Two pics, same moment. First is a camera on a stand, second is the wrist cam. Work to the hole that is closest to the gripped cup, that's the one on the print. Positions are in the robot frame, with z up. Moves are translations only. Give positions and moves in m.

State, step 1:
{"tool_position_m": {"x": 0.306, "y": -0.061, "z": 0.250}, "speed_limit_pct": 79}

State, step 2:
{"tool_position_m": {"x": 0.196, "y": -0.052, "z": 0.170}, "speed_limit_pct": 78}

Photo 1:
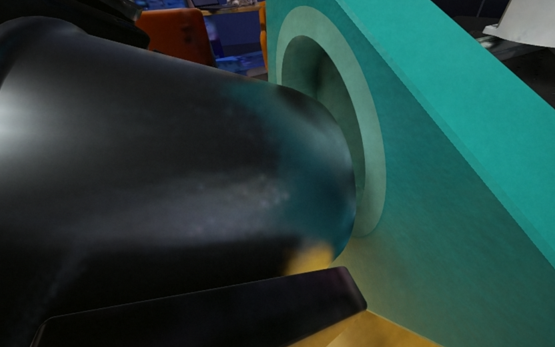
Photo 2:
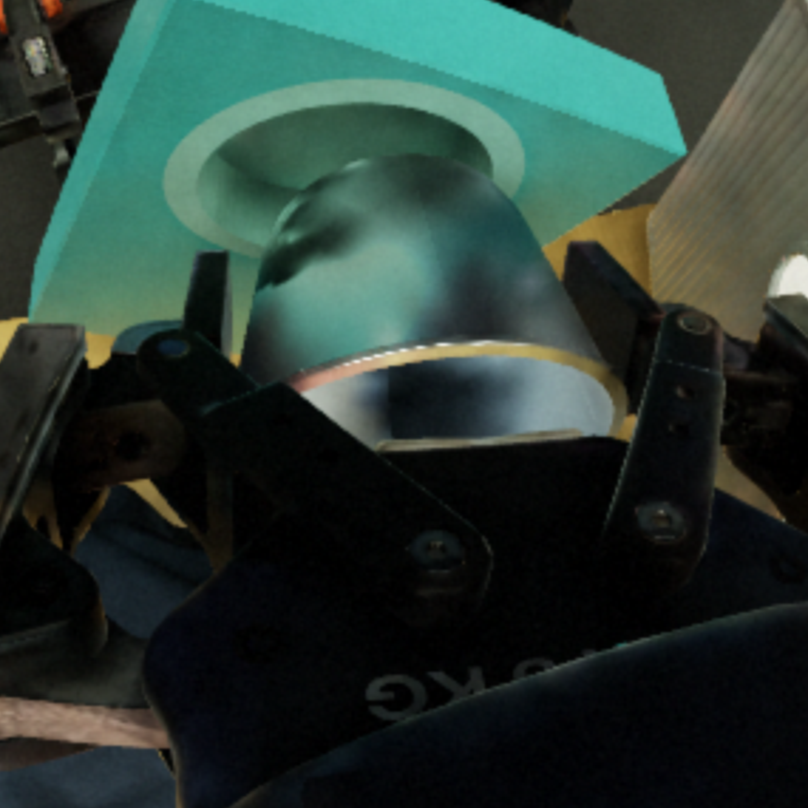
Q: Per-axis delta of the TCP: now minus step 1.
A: {"x": -0.110, "y": 0.009, "z": -0.080}
